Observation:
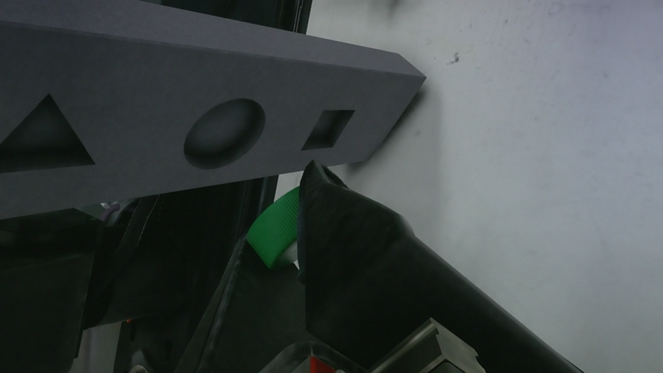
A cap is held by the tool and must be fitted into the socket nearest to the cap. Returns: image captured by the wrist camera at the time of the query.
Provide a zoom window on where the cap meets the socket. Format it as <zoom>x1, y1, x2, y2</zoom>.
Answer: <zoom>110, 0, 360, 250</zoom>
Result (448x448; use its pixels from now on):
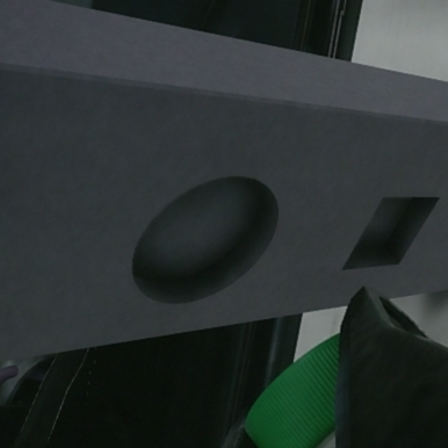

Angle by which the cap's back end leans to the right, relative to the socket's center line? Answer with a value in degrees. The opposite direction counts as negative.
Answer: 0

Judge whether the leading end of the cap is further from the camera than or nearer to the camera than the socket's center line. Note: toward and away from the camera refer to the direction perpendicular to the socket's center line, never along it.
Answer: Nearer

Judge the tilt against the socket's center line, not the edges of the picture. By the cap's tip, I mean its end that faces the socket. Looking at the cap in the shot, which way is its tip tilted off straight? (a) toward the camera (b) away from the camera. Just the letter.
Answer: a

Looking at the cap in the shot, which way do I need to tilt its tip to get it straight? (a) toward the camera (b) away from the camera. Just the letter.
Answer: b
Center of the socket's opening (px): [209, 243]
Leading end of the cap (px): [313, 380]
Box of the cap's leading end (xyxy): [244, 323, 377, 434]
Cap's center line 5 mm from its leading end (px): [330, 400]
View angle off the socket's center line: 53 degrees
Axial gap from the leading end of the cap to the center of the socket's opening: 41.2 mm
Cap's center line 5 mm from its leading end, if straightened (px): [329, 400]
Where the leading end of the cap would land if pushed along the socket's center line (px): [197, 234]
